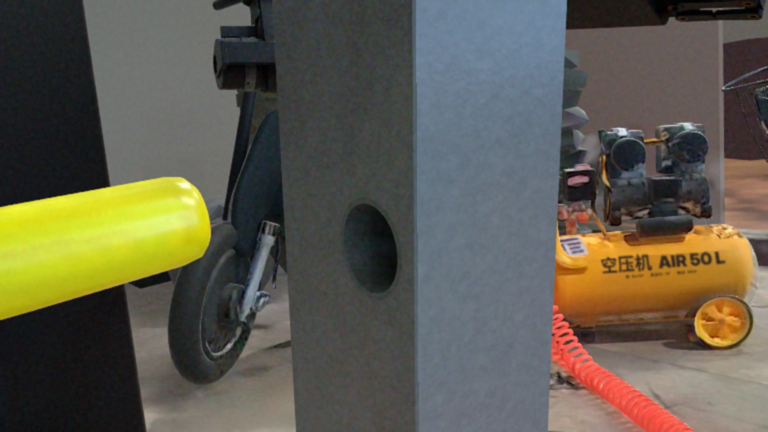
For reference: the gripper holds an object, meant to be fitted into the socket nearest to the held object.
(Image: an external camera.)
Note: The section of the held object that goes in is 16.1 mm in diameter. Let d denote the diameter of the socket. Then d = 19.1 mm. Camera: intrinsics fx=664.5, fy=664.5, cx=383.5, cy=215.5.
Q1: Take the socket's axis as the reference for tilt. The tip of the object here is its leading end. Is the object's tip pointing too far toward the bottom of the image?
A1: No
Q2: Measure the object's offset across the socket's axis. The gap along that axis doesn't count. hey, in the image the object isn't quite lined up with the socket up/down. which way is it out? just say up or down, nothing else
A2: up
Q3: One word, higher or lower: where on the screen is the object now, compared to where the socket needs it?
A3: higher
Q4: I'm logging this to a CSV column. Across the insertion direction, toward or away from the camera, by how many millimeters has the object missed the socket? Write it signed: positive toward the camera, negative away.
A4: 1.5
